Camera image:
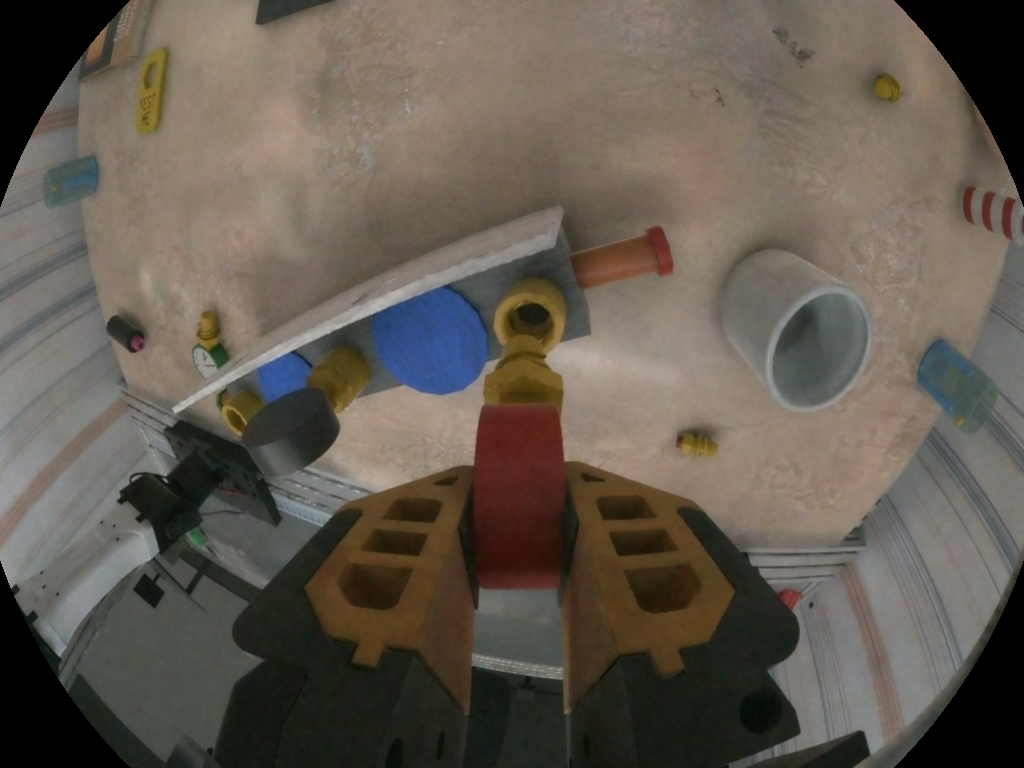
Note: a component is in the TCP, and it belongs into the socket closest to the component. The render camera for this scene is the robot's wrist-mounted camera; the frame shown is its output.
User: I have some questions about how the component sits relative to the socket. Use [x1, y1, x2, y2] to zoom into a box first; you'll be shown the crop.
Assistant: [400, 260, 620, 480]
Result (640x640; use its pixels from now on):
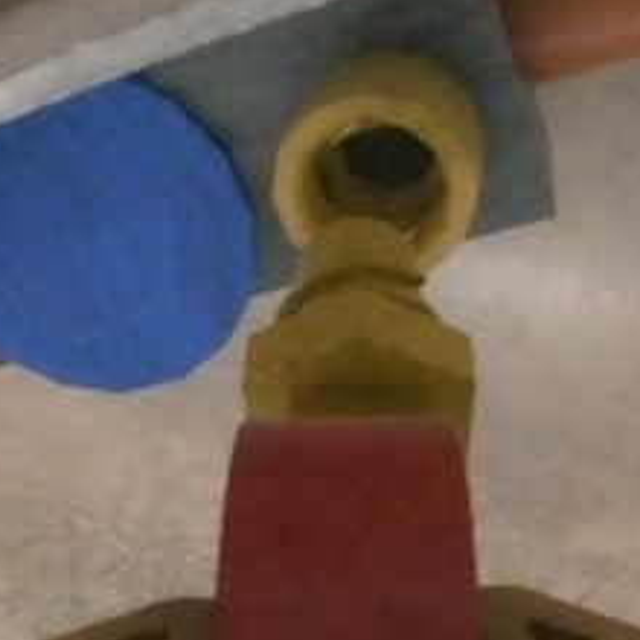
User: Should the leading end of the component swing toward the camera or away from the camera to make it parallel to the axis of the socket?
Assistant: away
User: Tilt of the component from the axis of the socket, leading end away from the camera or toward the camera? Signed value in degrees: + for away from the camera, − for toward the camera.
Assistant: -9.7
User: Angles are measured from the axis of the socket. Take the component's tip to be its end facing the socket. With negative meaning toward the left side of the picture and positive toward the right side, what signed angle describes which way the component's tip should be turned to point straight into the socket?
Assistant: +10.3°
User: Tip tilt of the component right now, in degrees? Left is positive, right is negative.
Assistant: +10.3°
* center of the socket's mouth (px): [373, 192]
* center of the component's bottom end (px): [358, 258]
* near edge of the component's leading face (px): [373, 213]
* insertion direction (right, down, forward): [0.16, -0.53, 0.84]
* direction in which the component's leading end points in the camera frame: [0.02, -0.69, 0.72]
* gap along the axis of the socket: 21 mm
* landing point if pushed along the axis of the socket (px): [377, 193]
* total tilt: 14.1 deg
